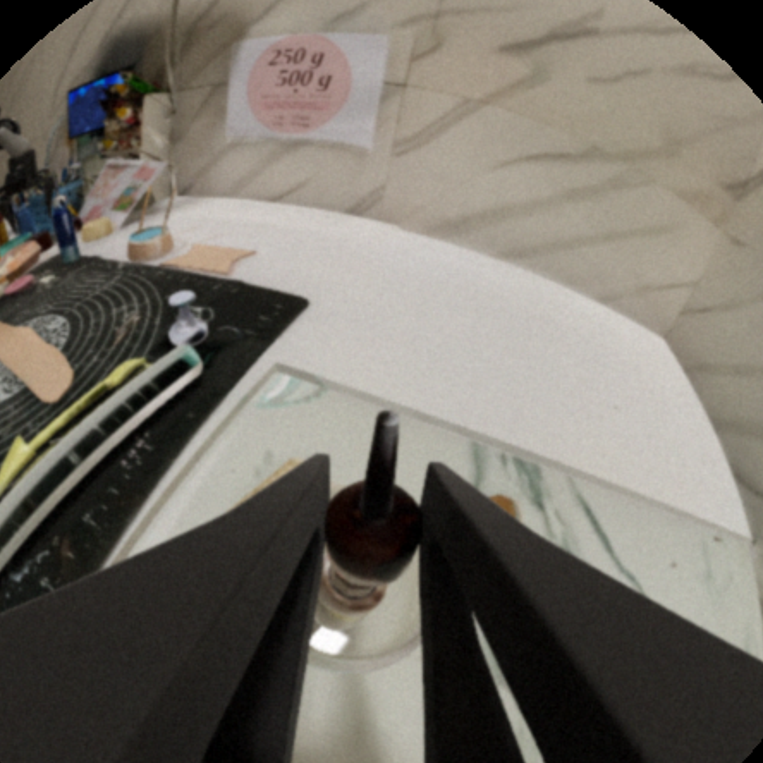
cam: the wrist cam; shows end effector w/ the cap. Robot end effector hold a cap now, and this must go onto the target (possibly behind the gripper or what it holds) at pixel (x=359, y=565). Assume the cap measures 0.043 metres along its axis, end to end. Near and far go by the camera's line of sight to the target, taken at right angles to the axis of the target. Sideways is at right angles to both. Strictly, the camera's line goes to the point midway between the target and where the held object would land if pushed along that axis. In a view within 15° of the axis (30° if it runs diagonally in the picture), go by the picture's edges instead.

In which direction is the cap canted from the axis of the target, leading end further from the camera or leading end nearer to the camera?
nearer

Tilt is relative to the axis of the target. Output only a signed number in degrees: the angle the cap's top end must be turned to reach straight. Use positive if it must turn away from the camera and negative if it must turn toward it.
-3

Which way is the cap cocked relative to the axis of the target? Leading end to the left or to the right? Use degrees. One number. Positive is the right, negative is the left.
7

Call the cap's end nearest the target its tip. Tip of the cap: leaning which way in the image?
Right

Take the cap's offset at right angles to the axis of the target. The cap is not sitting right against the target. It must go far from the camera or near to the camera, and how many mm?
Far from the camera, by 3.3 mm.

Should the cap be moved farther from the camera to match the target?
Yes
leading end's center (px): [369, 548]
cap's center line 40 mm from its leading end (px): [386, 428]
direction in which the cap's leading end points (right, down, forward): [-0.06, 0.72, 0.69]
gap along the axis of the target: 0.0245 m
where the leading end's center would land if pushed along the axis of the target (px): [356, 576]
